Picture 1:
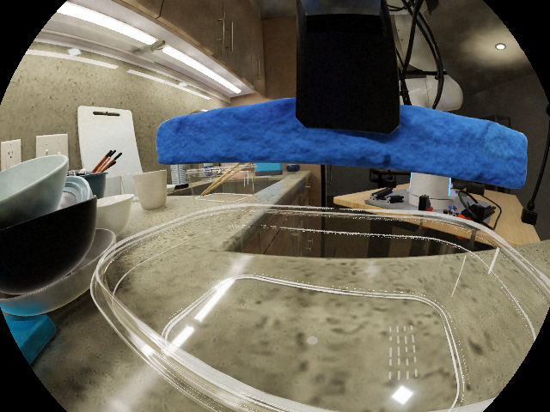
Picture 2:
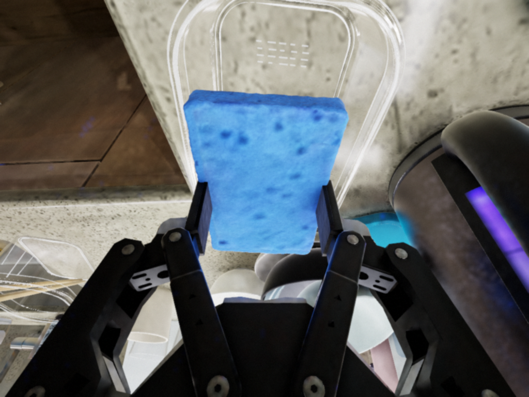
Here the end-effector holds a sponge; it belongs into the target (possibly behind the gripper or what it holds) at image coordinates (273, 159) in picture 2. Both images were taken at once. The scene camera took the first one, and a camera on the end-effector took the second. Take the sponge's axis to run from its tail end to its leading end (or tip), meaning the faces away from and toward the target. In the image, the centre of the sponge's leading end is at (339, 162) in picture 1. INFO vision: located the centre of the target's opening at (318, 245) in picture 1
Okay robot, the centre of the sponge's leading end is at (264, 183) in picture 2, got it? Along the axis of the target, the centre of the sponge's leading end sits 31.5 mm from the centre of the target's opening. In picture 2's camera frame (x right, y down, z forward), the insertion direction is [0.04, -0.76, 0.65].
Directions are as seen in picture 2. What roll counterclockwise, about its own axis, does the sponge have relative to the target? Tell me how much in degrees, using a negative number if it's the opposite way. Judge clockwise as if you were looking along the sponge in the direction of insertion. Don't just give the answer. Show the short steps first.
Across its leading end, its midline runs from (205, 180) to (322, 186)
Matched to the target, that would run from (205, 178) to (321, 189)
So it's rolled about 3° counterclockwise
Answer: 3
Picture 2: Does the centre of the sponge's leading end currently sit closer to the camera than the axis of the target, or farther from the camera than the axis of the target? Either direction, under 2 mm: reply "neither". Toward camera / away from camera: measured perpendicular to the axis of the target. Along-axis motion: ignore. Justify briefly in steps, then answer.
Picture 2: leading end at (264, 183), target at (273, 159)
Picture 1: leading end at (339, 162), target at (318, 245)
Let g be the gap along the axis, d the offset away from picture 2's camera, and s the offset to the right in picture 2
s ≈ -5.8 mm
In picture 2 it looks 14.7 mm out along the axis: 0.65 g + 0.76 d + 0.02 s = 14.7
In picture 1 it looks 30.5 mm out along the axis: 0.91 g + 0.06 d - 0.41 s = 30.5
Solving: g = 31.4 mm, d = -7.4 mm
Answer: closer
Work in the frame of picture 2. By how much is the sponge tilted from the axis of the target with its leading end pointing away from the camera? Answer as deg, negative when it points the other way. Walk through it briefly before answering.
If it were straight, the sponge would be seen about 46° from end-on
It's seen about 43° from end-on
Its tail end leans 46 - 43 = 3° closer to the camera, so its leading end points farther from the camera
Answer: 3
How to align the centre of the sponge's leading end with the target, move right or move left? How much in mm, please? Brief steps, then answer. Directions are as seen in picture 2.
Leading end at (264, 183), target at (273, 159)
Gap along the axis ≈ 31.5 mm
Pushed straight in, it lands at (265, 150)
Its miss has a component of 8.3 px left
Scale that way ≈ 1.42 px/mm
Offset = 8.3 / 1.42 = 5.8 mm
Answer: 5.8 mm right
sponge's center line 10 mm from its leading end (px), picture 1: (340, 136)
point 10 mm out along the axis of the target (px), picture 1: (318, 221)
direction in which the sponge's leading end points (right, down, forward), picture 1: [-0.01, 0.97, 0.24]
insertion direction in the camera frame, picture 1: [0.06, 0.97, 0.23]
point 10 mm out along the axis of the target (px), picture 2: (273, 169)
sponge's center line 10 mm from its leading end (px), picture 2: (263, 195)
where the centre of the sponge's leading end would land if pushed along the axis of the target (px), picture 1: (338, 240)
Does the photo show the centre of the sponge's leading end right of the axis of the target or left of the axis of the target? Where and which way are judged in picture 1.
right
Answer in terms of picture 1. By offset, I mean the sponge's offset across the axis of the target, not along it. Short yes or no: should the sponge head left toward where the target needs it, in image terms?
Yes
